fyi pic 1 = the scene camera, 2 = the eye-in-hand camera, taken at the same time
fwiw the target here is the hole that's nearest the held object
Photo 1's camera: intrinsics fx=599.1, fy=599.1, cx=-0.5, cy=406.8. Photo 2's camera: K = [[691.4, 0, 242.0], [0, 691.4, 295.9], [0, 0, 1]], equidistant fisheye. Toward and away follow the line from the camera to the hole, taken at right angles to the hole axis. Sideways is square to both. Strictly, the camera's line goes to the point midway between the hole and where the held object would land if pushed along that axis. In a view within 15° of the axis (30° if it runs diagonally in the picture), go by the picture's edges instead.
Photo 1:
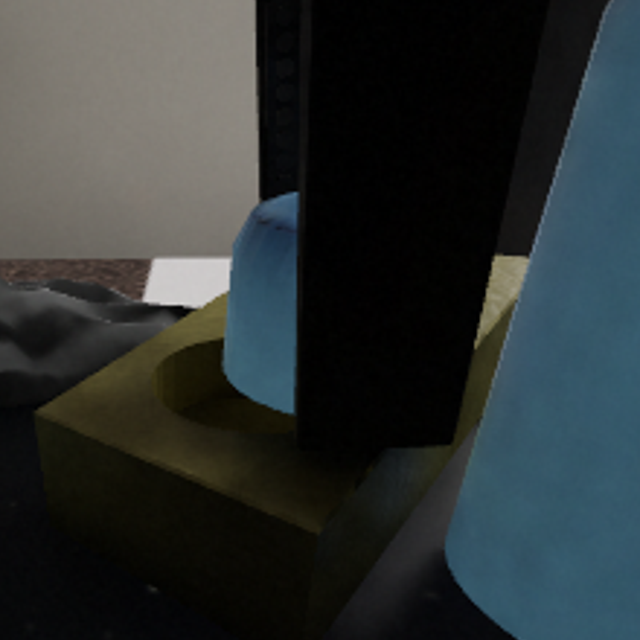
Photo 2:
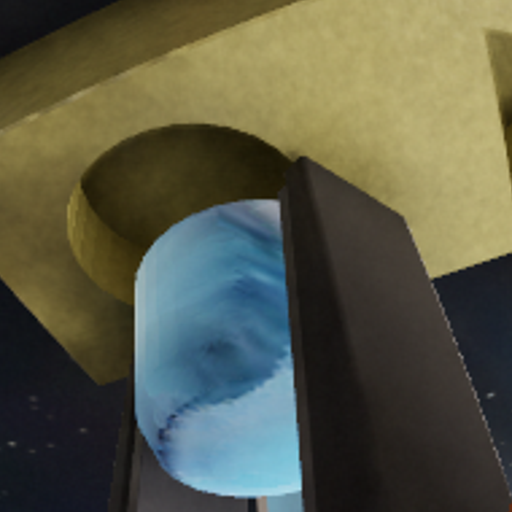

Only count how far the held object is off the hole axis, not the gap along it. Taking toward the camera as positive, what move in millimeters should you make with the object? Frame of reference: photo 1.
-0.8 mm
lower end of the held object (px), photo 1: (328, 367)
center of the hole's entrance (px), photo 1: (251, 378)
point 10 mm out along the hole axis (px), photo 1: (254, 335)
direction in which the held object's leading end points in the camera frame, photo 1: [0.13, 0.85, 0.52]
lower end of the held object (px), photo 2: (250, 289)
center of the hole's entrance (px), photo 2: (191, 230)
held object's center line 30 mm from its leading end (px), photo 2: (271, 442)
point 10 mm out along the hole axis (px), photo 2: (193, 273)
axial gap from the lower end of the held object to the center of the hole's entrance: 4.0 mm
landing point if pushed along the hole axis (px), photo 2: (248, 273)
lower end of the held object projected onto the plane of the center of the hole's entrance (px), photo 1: (325, 385)
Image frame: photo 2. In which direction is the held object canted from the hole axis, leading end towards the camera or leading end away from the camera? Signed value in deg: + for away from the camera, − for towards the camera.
-1
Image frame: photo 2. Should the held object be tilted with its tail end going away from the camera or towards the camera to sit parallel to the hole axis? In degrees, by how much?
towards, 1°
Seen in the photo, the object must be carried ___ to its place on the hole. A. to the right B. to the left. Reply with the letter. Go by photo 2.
B
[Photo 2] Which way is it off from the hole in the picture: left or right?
Right
